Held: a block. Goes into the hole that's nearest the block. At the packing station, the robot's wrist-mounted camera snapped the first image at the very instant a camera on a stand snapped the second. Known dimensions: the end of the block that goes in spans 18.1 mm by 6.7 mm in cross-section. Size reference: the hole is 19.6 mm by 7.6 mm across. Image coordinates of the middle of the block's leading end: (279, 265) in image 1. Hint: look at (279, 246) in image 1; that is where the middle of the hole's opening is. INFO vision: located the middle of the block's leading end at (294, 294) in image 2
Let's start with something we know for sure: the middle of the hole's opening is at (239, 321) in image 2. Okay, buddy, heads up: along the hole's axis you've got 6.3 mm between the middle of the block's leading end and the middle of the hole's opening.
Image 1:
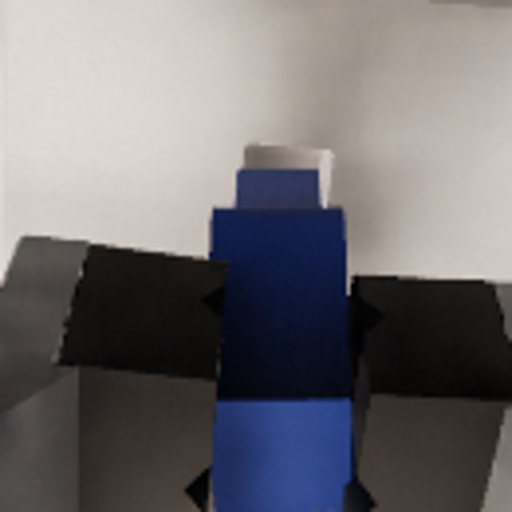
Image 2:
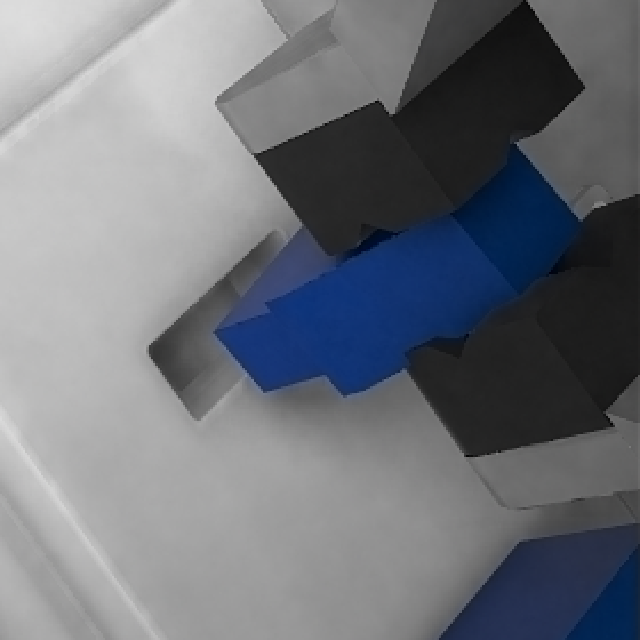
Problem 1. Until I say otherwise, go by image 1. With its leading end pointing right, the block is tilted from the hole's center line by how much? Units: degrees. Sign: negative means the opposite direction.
0

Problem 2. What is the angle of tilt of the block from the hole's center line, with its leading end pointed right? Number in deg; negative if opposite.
0

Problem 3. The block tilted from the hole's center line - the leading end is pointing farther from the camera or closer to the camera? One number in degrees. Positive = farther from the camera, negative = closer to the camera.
0

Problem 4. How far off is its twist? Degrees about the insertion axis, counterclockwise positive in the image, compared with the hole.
+5

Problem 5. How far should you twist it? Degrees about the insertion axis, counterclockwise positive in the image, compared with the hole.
-5

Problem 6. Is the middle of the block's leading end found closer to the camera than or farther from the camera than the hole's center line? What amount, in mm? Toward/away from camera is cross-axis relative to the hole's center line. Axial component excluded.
closer, 1.6 mm

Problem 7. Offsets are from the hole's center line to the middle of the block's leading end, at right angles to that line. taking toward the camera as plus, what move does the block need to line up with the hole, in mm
-1.6 mm

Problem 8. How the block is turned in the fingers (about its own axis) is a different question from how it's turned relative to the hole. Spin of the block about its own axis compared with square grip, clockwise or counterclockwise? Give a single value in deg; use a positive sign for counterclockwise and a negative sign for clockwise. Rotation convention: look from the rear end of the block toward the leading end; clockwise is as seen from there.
6

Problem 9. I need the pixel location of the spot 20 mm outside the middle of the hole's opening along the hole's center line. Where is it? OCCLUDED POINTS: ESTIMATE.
(281, 373)

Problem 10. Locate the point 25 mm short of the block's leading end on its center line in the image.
(280, 450)

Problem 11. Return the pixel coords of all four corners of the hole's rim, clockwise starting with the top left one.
(244, 143), (332, 150), (312, 340), (229, 334)

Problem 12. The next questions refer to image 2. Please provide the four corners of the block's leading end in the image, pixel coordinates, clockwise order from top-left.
(323, 200), (372, 258), (264, 393), (212, 332)

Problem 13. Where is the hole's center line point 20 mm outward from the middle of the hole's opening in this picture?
(395, 269)

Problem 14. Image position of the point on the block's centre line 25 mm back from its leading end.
(507, 219)

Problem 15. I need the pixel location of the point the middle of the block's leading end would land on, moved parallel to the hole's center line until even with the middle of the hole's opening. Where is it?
(249, 310)

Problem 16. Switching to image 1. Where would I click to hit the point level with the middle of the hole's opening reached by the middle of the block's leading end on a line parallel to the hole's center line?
(279, 230)

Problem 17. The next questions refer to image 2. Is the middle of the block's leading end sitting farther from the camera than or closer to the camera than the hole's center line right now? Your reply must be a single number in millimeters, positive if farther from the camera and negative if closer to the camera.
1.4
